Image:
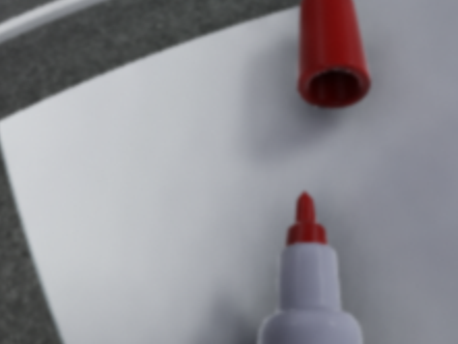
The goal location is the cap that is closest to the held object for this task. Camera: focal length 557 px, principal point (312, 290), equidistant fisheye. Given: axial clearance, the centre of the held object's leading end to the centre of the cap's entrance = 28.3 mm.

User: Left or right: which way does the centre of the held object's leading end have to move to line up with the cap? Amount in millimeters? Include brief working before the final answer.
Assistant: Leading end at (304, 190), cap at (334, 88)
Gap along the axis ≈ 28.3 mm
Pushed straight in, it lands at (299, 71)
Its miss has a component of 33.6 px left
Scale that way ≈ 4.75 px/mm
Offset = 33.6 / 4.75 = 7.1 mm
So: 7.1 mm right

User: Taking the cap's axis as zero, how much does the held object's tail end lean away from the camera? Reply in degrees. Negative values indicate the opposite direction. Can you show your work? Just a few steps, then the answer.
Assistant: If it were straight, the held object would be seen about 62° from end-on
It's seen about 62° from end-on
Its tail end leans 62 - 62 = 0°
So: 0

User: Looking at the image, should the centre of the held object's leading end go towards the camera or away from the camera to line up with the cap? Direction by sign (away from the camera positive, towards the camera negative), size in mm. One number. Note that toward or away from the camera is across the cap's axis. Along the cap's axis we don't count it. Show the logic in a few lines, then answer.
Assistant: Leading end at (304, 190), cap at (334, 88)
Gap along the axis ≈ 28.3 mm
Pushed straight in, it lands at (299, 71)
Its miss has a component of 19.7 px towards the camera
Scale that way ≈ 2.93 px/mm
Offset = 19.7 / 2.93 = 6.7 mm
So: 6.7

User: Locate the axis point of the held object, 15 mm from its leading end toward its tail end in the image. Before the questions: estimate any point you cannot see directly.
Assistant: (307, 267)

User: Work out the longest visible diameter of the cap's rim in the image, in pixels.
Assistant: 54

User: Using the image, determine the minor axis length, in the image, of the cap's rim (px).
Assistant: 33

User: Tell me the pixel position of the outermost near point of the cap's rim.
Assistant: (333, 71)

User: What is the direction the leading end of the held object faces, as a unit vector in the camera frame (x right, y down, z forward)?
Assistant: [-0.04, -0.95, 0.30]

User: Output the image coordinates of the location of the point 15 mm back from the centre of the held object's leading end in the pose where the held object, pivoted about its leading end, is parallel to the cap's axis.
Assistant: (308, 267)
